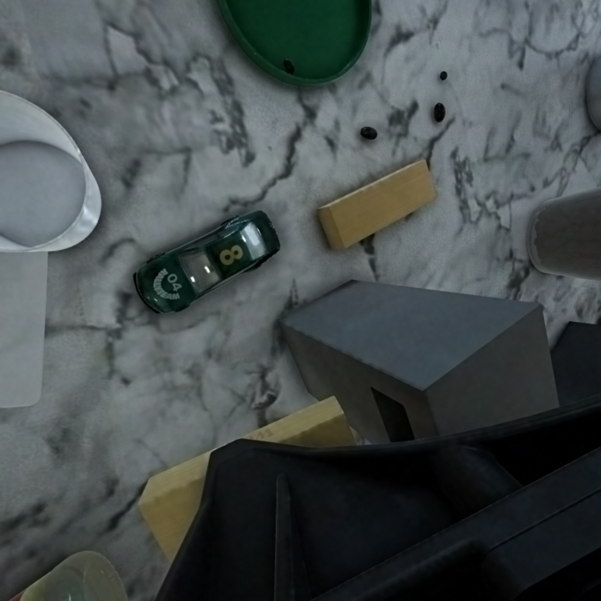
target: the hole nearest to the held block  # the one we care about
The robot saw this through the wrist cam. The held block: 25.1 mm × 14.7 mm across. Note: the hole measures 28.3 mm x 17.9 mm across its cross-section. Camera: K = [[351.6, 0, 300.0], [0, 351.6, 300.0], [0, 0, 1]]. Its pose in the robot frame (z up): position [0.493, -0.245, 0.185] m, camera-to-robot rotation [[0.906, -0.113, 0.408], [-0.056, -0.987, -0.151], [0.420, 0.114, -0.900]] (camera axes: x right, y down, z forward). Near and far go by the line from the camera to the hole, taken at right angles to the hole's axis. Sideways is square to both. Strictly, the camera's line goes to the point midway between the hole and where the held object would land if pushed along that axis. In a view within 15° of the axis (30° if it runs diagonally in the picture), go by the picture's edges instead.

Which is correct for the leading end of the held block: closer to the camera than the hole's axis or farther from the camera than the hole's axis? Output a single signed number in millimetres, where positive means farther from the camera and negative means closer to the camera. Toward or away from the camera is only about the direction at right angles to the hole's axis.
6.2

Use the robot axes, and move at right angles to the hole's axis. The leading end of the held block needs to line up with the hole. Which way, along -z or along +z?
+z

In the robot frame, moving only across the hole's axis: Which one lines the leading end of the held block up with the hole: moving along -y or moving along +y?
-y

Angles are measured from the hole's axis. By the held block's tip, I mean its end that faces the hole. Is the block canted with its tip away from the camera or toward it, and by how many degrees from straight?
Tip toward the camera, 12°

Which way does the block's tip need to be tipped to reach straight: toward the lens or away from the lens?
Away from the lens, by 12°.

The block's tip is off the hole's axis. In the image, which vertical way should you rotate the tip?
Up

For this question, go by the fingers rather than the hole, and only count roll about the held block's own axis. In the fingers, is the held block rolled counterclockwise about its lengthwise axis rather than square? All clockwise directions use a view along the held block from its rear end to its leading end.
yes

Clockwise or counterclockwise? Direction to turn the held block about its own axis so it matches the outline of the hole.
clockwise

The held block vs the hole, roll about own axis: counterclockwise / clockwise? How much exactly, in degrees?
6° counterclockwise

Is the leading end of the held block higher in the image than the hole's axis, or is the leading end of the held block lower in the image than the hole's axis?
higher

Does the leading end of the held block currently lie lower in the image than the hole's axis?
no

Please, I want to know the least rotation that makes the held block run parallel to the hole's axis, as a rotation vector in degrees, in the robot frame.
[-6, 15, 0]

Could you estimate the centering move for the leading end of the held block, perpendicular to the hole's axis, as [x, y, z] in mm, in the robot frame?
[0.6, -1.7, 9.9]

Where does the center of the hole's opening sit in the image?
(397, 427)

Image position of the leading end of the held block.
(350, 432)

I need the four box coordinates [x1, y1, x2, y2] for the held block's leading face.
[334, 394, 368, 472]

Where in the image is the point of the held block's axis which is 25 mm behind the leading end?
(287, 460)

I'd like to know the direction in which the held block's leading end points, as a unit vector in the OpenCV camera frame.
[0.92, -0.39, 0.07]

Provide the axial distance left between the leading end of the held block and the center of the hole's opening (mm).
13.3

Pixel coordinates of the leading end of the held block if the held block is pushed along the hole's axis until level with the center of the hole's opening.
(378, 412)

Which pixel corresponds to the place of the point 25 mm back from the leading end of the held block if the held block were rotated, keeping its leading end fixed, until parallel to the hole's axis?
(293, 473)
